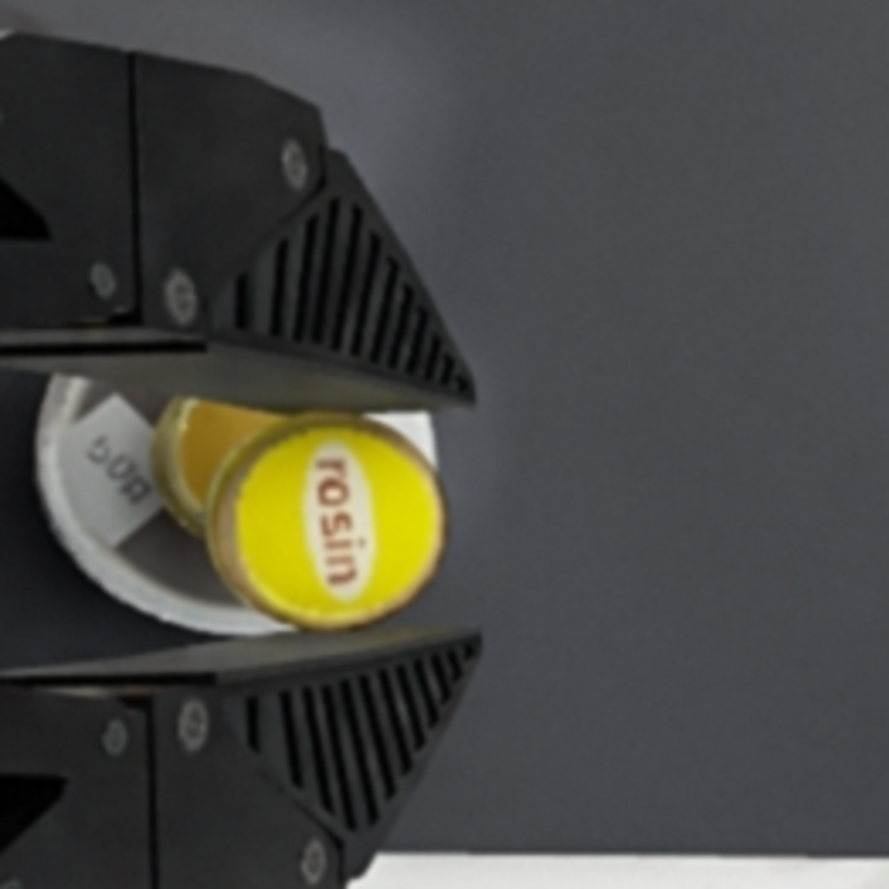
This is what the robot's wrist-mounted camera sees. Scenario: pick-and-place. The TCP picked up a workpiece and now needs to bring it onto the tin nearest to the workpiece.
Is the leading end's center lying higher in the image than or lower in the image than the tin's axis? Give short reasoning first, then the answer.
Leading end at x=325, y=522, tin at x=269, y=455
Gap along the axis ≈ 27.4 mm
Pushed straight on, it lands at x=289, y=526
Its miss has a component of 71.1 px toward the bottom of the picture
Scale that way ≈ 6.49 px/mm
Offset = 71.1 / 6.49 = 11.0 mm
=> Lower
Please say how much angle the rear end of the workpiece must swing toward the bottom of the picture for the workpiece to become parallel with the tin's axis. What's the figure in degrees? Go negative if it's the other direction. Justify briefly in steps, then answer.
Leading end at x=325, y=522
10 mm back along its center line: x=341, y=521
If it were straight, that would be at x=340, y=520
The difference has a component of 0.7 px toward the bottom of the picture
At about 7.48 px/mm, that's 0.7 / 7.48 = 0.1 mm
Its rear end leans asin(0.1 / 10) = 1° that way, so its leading end points toward the top of the picture
=> -1
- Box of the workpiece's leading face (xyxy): [204, 414, 436, 629]
